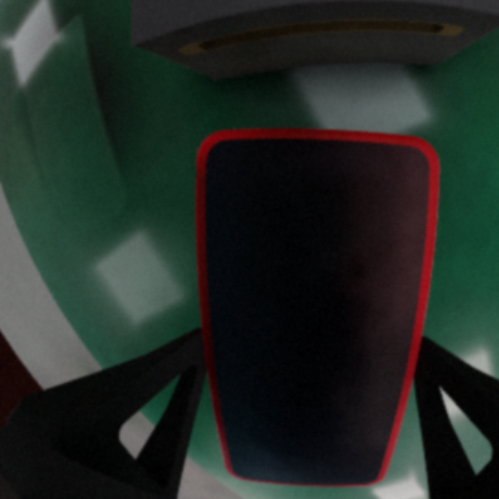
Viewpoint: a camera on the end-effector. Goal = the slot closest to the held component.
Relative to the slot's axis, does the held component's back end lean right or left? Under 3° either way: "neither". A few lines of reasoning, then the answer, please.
Leading end at [318, 130]
50 mm back along its center line: [313, 276]
If it were straight, that would be at [328, 267]
The difference has a component of 14.5 px left
At about 2.77 px/mm, that's 14.5 / 2.77 = 5.2 mm
Its back end leans asin(5.2 / 50) = 6° that way, so its leading end points right
Final answer: left

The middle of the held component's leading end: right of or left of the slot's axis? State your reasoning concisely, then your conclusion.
Leading end at [318, 130], slot at [319, 27]
Gap along the axis ≈ 36.2 mm
Pushed straight in, it lands at [309, 29]
Its miss has a component of 10.2 px left
Scale that way ≈ 3.02 px/mm
Offset = 10.2 / 3.02 = 3.4 mm
Final answer: left

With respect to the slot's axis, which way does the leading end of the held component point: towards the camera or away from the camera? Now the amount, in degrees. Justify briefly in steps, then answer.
If it were straight, the held component would be seen about 88° from end-on
It's seen about 77° from end-on
Its back end leans 88 - 77 = 11° towards the camera, so its leading end points away from the camera
Final answer: 11° away

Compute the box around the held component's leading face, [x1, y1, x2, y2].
[209, 129, 428, 140]

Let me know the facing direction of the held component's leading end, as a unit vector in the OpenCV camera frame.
[0.03, -0.98, -0.18]

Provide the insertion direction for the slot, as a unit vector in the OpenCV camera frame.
[-0.08, -0.93, -0.36]
